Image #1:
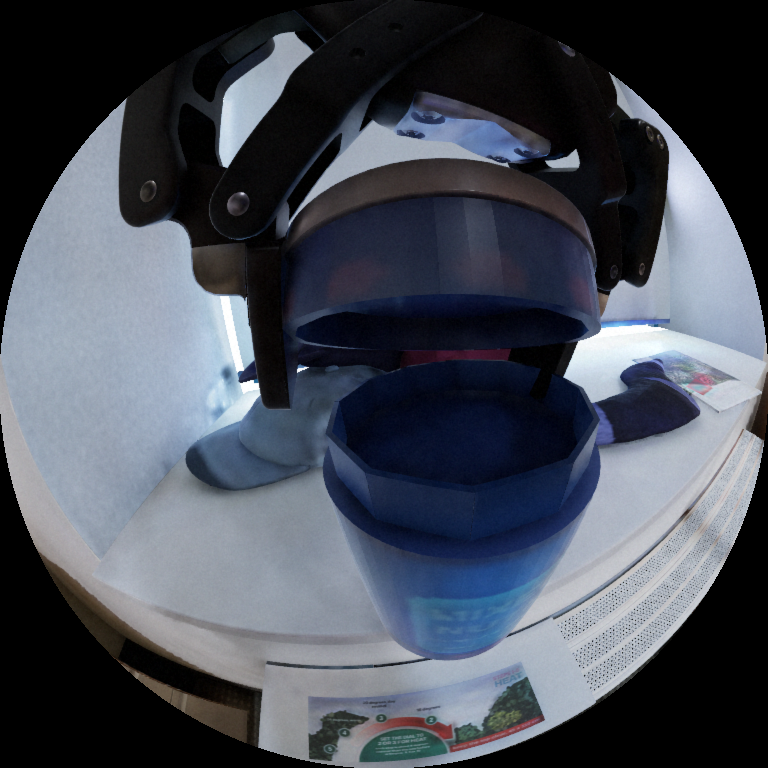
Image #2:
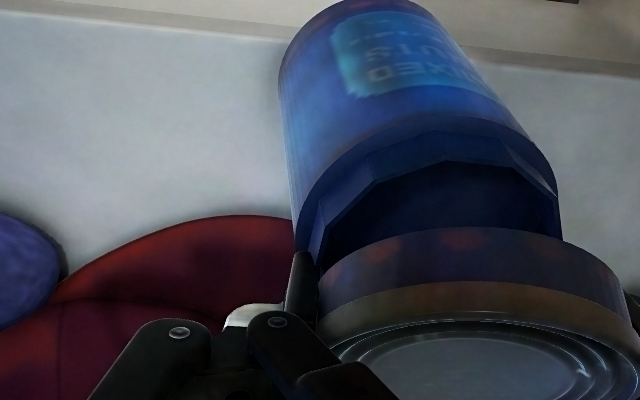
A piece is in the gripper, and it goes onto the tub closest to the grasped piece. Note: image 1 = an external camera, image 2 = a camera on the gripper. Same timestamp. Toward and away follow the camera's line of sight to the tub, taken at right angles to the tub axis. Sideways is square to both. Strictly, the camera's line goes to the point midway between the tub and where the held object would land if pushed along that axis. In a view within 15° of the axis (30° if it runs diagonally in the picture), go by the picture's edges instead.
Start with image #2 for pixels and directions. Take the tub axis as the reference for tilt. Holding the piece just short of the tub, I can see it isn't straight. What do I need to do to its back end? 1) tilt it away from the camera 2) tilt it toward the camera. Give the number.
2

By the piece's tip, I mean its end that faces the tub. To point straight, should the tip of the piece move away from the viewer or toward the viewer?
away

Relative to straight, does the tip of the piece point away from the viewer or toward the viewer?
toward

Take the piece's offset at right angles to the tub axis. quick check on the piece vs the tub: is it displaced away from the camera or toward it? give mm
away from the camera, 5.4 mm

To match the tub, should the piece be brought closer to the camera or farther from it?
Closer

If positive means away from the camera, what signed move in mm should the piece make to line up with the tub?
-5.4 mm

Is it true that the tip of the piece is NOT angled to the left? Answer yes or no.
yes

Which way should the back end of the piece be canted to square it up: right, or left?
It should be canted right.
